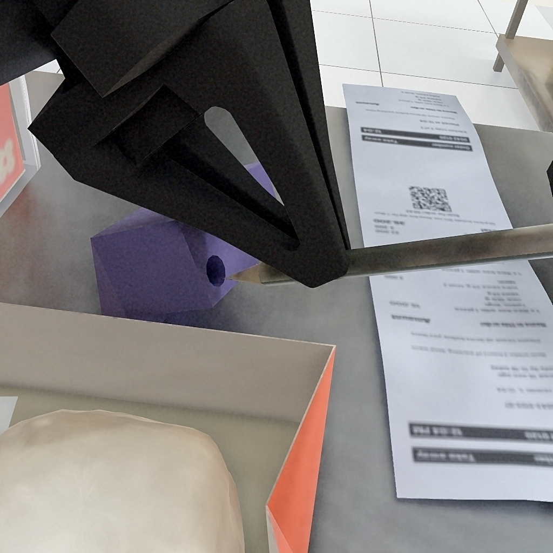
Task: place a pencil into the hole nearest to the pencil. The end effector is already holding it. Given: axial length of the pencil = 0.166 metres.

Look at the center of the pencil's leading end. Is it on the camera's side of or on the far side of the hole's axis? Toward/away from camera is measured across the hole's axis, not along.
Far side

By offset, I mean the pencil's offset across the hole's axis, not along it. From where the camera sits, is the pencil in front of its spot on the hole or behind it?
behind

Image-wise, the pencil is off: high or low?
Low

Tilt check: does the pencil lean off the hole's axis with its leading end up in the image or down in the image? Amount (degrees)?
Up, 1°
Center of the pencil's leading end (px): (223, 278)
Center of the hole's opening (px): (216, 270)
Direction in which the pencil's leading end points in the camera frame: [-0.86, 0.10, 0.50]
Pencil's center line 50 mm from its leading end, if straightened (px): (363, 258)
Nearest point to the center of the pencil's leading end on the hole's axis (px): (218, 270)
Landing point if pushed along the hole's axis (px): (220, 278)
